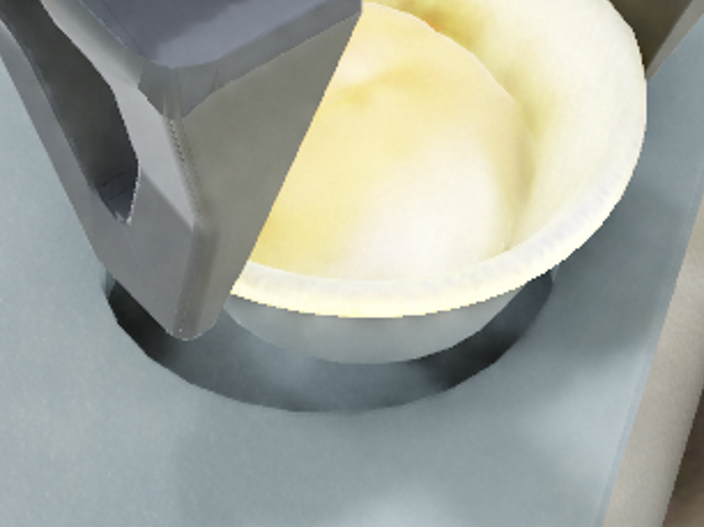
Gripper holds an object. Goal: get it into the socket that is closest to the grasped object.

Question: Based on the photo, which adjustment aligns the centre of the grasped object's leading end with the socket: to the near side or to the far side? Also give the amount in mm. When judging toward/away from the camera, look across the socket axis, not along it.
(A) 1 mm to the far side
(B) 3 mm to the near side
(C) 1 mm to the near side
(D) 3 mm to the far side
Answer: D

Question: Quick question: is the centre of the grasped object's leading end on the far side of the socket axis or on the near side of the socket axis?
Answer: near side

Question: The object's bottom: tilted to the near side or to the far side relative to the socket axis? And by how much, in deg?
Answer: far side, 1°

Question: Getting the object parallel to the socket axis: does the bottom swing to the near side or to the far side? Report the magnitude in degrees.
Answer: near side, 1°

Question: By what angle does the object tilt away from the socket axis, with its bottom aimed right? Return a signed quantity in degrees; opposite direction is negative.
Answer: -1
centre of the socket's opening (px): [327, 233]
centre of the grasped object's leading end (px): [362, 241]
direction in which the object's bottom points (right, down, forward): [-0.02, 0.66, 0.75]
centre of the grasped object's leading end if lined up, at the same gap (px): [326, 217]
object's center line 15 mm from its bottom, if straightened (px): [361, 136]
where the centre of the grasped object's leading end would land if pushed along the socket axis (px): [362, 257]
